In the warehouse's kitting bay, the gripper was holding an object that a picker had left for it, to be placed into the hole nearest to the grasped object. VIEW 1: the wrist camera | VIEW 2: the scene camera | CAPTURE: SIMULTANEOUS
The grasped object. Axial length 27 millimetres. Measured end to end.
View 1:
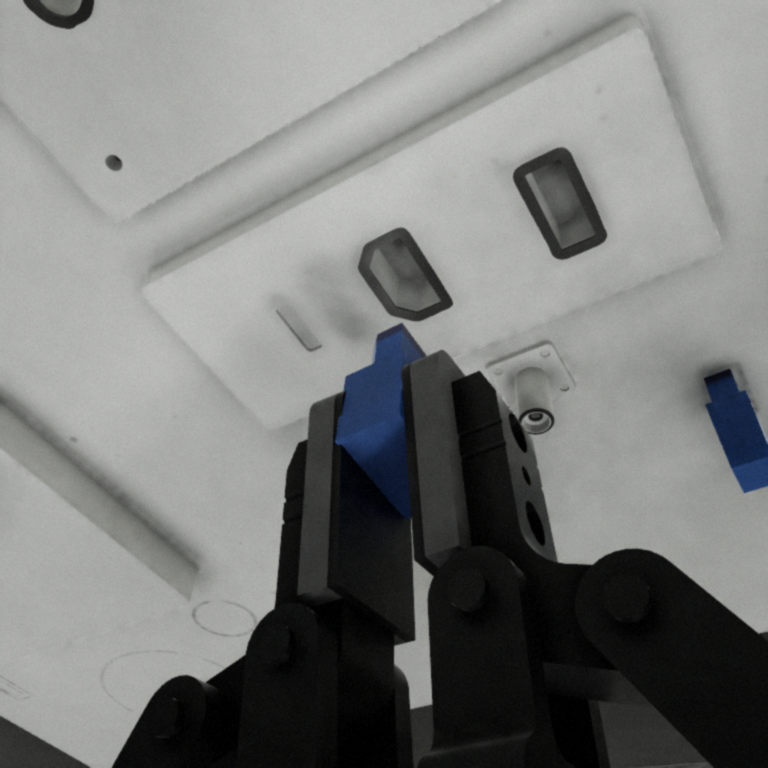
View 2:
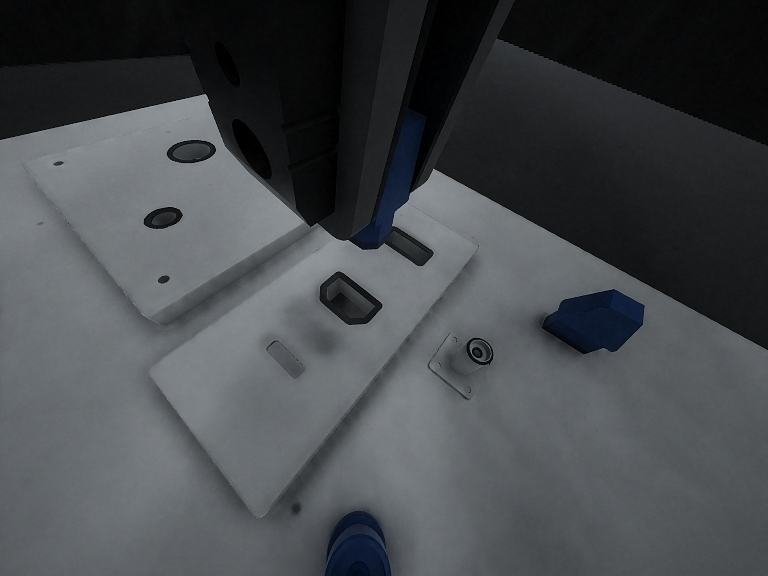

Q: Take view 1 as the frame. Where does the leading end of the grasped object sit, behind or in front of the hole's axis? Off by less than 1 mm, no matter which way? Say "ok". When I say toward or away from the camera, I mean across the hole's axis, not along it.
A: In front
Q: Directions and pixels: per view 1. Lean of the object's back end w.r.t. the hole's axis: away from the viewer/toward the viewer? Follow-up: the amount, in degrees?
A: 1° toward
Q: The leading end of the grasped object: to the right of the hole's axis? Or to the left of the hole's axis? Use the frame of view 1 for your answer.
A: Right
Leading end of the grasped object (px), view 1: [409, 364]
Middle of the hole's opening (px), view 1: [402, 279]
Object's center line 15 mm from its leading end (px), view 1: [405, 419]
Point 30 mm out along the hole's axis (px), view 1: [394, 368]
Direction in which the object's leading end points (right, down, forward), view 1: [0.06, -0.65, 0.76]
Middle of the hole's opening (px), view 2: [347, 299]
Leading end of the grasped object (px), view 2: [353, 228]
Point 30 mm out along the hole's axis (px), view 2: [345, 241]
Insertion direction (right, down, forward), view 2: [-0.11, 0.52, 0.84]
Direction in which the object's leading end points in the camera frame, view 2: [-0.11, 0.54, 0.84]
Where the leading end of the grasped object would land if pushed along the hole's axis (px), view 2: [353, 291]
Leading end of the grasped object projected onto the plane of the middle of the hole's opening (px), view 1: [415, 270]
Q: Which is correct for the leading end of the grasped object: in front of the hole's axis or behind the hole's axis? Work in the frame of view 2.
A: Behind
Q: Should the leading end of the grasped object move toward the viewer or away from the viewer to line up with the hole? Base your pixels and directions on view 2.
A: Toward
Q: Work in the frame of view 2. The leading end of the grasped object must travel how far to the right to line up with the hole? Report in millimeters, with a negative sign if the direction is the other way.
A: -2.1
